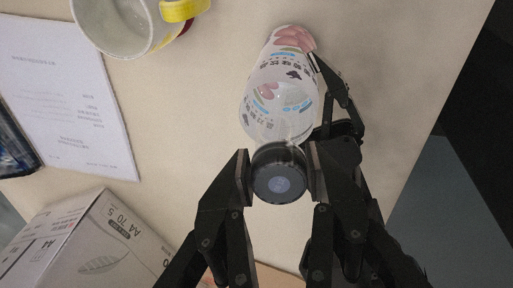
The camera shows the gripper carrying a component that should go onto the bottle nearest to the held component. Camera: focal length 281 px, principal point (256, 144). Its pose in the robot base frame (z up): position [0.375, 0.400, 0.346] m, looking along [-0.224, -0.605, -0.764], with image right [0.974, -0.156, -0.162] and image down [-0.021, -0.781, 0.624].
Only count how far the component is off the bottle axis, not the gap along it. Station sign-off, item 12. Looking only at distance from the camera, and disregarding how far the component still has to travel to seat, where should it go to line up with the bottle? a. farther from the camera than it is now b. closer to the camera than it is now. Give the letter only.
a

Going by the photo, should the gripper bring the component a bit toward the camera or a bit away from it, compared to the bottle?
A bit away from the camera, 16.9 mm.

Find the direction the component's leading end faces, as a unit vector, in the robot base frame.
[-0.13, -0.11, -0.99]

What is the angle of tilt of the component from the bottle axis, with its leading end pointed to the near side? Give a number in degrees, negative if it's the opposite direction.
-8

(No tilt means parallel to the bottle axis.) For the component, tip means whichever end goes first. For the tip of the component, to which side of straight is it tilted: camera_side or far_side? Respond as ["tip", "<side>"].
["tip", "far_side"]

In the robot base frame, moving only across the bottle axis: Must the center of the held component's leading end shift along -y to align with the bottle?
yes

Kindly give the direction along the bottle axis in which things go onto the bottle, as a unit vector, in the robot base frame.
[0.00, 0.00, -1.00]

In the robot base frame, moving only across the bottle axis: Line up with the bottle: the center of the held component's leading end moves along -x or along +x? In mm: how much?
-x, 10.2 mm

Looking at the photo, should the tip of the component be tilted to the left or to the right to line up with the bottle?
To the right.

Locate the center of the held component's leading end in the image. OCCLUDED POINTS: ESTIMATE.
(278, 162)

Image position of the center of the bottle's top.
(271, 145)

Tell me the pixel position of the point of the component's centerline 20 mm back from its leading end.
(279, 184)

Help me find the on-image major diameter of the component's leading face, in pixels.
55 px

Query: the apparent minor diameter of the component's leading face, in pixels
45 px

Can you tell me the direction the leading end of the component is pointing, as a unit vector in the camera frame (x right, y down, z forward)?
[0.05, -0.53, 0.85]

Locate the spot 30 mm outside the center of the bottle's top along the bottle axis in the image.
(266, 174)

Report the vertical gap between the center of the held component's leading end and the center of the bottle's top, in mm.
34.9 mm

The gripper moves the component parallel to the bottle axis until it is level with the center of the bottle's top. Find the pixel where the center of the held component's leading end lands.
(283, 127)
